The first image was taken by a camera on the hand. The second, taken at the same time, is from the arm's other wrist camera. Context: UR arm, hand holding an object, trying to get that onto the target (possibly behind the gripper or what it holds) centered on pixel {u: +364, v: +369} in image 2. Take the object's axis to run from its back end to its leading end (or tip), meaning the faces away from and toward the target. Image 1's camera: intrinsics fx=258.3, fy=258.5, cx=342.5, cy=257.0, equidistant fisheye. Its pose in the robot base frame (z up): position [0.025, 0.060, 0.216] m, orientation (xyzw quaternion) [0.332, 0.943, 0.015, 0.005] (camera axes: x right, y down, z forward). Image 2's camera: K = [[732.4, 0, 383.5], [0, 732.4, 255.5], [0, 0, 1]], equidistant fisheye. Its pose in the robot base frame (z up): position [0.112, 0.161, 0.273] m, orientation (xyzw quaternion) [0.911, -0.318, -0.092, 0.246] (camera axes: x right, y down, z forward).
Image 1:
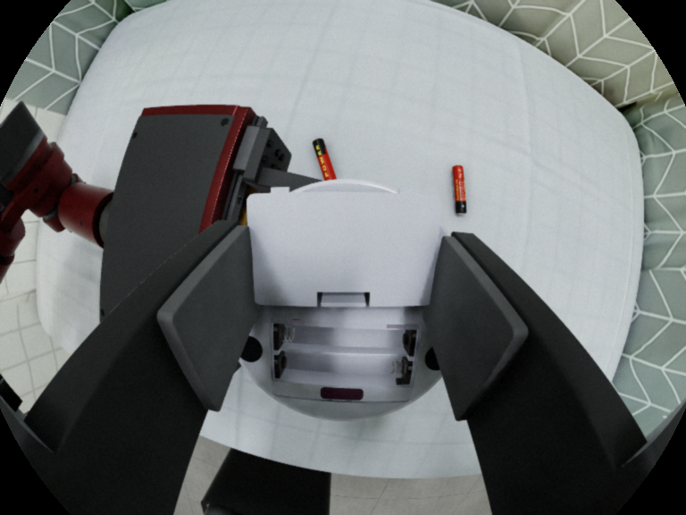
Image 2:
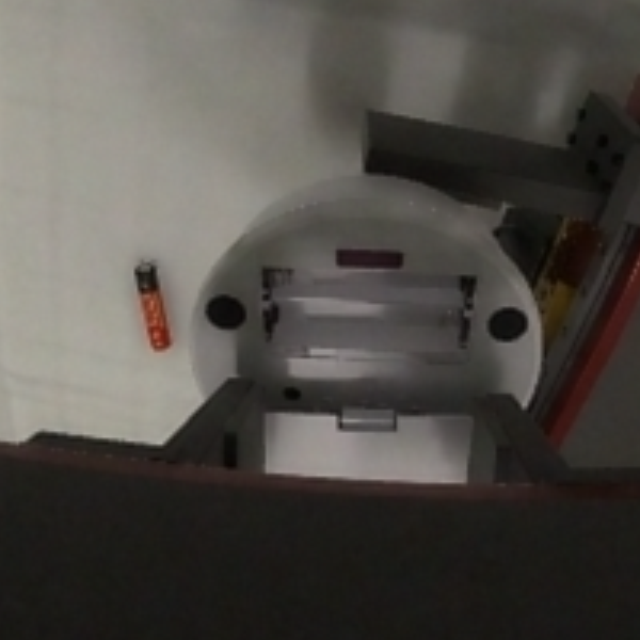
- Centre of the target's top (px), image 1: (346, 314)
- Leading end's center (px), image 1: (343, 287)
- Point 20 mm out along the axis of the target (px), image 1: (347, 334)
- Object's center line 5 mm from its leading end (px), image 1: (343, 293)
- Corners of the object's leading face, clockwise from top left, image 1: (322, 283), (363, 283), (363, 291), (322, 291)
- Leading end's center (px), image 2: (368, 411)
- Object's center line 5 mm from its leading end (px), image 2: (367, 422)
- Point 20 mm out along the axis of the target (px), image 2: (361, 427)
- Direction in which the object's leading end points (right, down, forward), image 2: [0.02, -0.31, 0.95]
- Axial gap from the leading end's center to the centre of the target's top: 0.0048 m
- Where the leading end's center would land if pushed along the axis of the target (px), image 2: (368, 398)
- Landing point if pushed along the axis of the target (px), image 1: (343, 285)
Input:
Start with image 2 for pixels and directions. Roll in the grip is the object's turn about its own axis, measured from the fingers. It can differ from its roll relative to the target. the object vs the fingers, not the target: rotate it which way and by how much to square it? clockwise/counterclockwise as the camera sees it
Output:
clockwise, 3°
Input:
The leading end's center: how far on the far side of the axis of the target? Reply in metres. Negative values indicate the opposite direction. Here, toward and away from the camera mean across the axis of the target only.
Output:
0.0093
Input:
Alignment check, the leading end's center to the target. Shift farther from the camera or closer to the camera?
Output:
Closer
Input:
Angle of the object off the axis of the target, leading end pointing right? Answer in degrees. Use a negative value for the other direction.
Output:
1
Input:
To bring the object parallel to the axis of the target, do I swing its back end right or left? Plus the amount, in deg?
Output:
Right, 1°
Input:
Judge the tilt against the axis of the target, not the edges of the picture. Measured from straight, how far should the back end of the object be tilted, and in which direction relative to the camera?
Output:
12°, away from the camera
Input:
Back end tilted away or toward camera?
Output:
toward
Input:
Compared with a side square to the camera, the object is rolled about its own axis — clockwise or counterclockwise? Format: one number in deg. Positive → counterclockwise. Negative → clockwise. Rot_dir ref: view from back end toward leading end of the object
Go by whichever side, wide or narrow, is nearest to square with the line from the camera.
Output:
3
